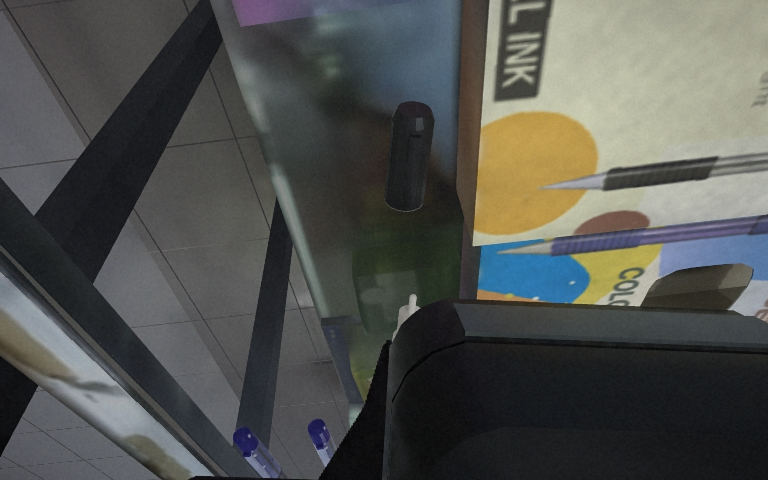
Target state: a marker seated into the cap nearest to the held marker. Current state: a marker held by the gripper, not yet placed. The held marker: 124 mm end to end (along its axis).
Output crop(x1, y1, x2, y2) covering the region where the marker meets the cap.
crop(330, 120, 530, 320)
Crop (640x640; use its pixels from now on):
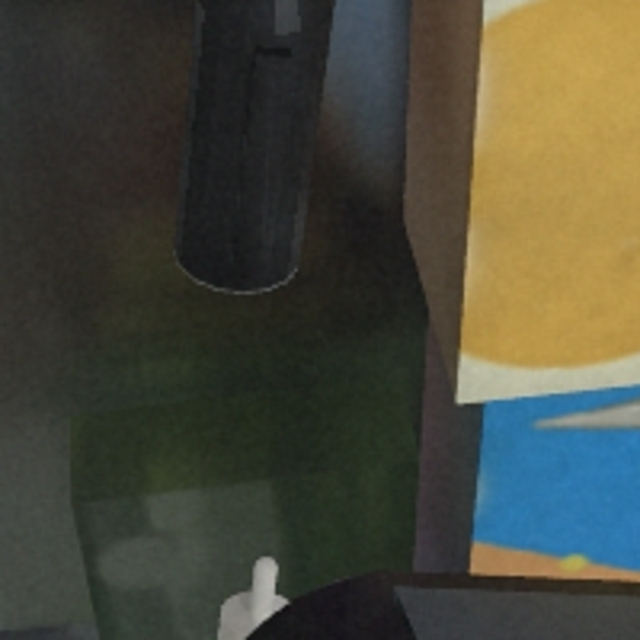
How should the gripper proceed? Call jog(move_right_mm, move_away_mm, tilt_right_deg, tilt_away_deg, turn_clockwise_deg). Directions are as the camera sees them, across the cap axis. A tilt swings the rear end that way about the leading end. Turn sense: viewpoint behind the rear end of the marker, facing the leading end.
jog(-6.2, 5.8, -2, 14, 0)
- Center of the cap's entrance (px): (236, 255)
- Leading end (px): (266, 558)
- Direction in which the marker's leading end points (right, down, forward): [0.07, -0.87, -0.49]
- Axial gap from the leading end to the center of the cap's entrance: 30.2 mm
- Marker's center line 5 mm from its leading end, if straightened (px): (261, 592)
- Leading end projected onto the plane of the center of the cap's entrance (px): (307, 311)
